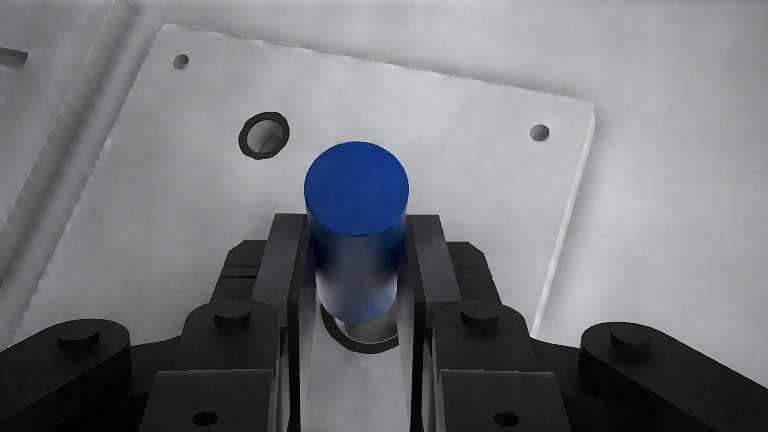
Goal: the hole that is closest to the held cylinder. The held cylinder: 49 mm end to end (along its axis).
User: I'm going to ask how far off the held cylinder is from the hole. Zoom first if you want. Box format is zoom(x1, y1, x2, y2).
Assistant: zoom(150, 80, 470, 400)
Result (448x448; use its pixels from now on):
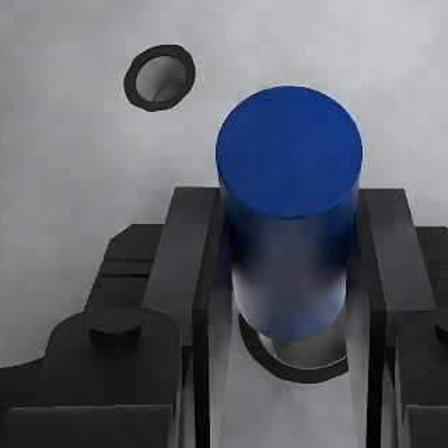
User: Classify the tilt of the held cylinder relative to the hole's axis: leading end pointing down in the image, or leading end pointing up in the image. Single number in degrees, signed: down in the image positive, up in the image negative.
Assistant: -1.3
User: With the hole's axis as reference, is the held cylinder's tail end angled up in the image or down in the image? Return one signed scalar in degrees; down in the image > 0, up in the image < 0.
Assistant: 1.3
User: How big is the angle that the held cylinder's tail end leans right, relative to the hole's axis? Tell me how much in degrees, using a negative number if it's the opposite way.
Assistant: 13.5
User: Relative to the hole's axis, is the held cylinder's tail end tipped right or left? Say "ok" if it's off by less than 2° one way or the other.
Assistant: right
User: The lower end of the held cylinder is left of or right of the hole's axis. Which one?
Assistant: left
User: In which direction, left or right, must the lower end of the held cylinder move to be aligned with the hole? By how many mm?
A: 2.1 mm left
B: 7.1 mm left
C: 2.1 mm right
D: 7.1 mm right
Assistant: C
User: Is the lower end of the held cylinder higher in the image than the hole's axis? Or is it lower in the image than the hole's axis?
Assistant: higher
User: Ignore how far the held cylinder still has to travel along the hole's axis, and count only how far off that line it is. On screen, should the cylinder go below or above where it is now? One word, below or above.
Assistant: below
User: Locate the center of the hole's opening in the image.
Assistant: (312,312)
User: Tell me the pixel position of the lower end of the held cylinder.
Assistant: (290,288)
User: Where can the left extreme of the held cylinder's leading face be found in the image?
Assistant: (234,288)
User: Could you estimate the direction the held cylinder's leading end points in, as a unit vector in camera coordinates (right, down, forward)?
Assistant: [-0.03, 0.38, 0.93]
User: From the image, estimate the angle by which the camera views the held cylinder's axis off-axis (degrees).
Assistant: 17.7°
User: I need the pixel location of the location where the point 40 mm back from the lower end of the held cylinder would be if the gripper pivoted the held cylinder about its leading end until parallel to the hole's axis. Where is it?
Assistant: (208,178)
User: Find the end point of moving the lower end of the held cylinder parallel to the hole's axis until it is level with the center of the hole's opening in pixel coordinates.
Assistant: (298,300)
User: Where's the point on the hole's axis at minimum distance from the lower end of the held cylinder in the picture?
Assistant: (303,300)
